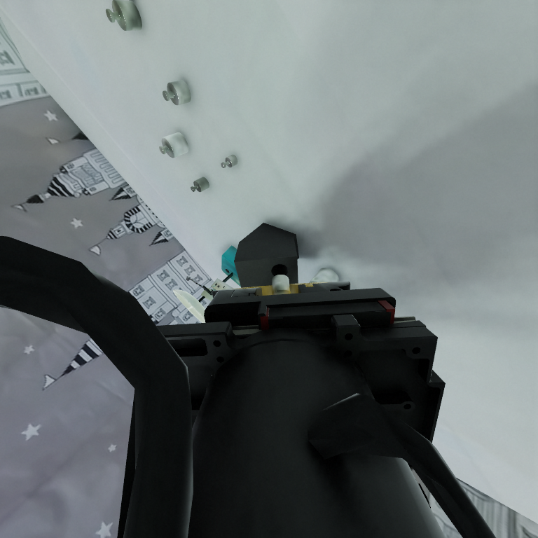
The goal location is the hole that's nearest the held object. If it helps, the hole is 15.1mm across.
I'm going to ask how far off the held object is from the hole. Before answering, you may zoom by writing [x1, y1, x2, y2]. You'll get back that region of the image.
[230, 230, 330, 330]
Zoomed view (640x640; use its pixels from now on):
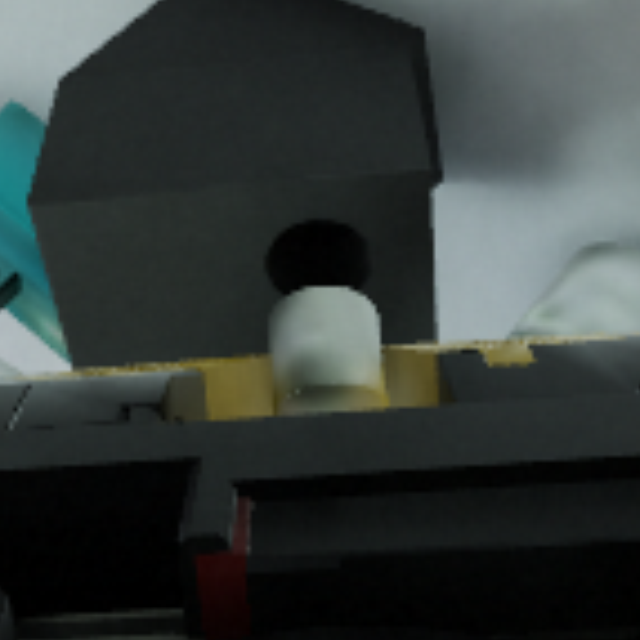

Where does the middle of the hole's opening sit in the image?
(318, 263)

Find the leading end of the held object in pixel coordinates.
(322, 316)

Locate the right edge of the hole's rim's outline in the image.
(372, 260)

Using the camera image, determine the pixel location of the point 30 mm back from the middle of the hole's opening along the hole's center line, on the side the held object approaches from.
(327, 414)

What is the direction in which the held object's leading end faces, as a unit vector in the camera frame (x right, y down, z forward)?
[-0.03, -0.78, 0.63]

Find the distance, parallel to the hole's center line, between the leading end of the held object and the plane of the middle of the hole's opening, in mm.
13 mm

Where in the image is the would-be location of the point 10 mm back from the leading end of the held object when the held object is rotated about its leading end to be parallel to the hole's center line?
(325, 368)

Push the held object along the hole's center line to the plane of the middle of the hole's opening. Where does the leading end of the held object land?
(318, 254)

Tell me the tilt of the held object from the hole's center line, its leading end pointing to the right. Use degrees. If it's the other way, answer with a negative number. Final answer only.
-1

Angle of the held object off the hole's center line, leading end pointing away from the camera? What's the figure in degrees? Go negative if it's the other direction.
-14

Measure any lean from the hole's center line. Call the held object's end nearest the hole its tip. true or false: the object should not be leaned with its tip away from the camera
false

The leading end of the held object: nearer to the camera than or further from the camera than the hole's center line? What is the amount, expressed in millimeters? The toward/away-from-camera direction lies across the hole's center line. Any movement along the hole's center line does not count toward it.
2 mm nearer
